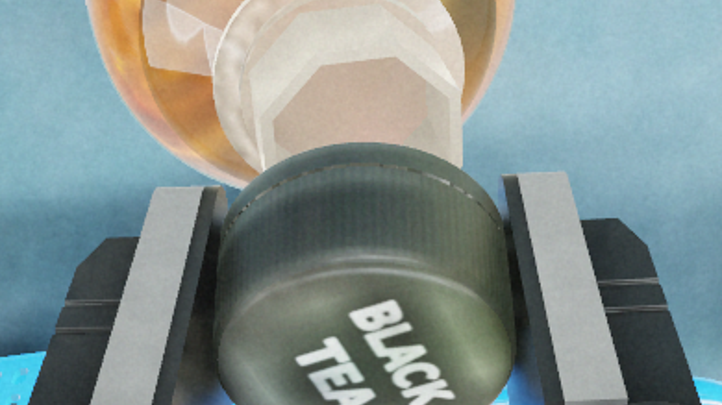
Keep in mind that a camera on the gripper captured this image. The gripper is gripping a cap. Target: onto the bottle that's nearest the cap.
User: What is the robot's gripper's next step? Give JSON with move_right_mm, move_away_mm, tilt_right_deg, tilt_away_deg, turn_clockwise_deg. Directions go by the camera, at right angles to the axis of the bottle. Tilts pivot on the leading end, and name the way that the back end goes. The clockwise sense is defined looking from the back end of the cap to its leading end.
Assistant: {"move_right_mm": 4.1, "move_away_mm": -4.1, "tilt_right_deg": 13, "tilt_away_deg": -10, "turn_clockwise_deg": 0}
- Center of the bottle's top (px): (364, 142)
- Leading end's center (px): (363, 249)
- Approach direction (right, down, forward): [-0.19, -0.47, 0.86]
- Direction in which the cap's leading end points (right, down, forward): [-0.03, -0.67, 0.75]
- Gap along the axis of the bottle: 15 mm
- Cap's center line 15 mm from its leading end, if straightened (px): (390, 330)
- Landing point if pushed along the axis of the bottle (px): (341, 183)
